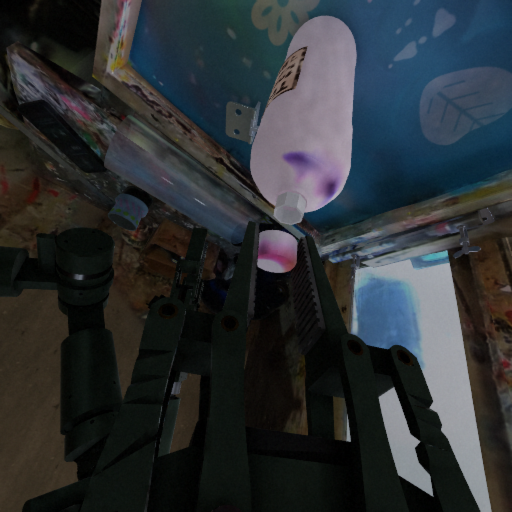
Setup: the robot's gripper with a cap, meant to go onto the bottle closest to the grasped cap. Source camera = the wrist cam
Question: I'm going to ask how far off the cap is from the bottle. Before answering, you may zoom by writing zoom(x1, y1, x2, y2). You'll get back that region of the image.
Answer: zoom(230, 170, 340, 280)
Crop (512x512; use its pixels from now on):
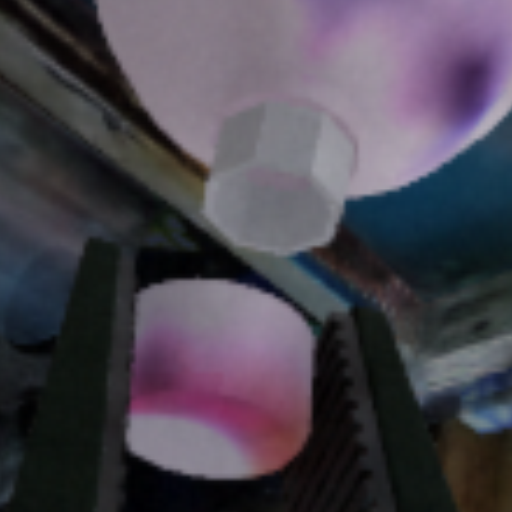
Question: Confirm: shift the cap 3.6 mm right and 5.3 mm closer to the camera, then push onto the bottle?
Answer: No. That move goes the wrong way. Swing the cap's back end 6° left, pivoting on its leading end. Shift the cap 3.6 mm right and 5.3 mm farther from the camera. Then push it straight on.
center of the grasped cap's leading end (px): (215, 337)
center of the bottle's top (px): (270, 210)
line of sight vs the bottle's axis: 51°
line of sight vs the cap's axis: 57°
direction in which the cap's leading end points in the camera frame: [0.14, -0.86, 0.49]
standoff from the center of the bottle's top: 28.2 mm
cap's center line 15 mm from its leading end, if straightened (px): (192, 430)
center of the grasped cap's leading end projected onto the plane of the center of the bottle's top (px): (252, 183)
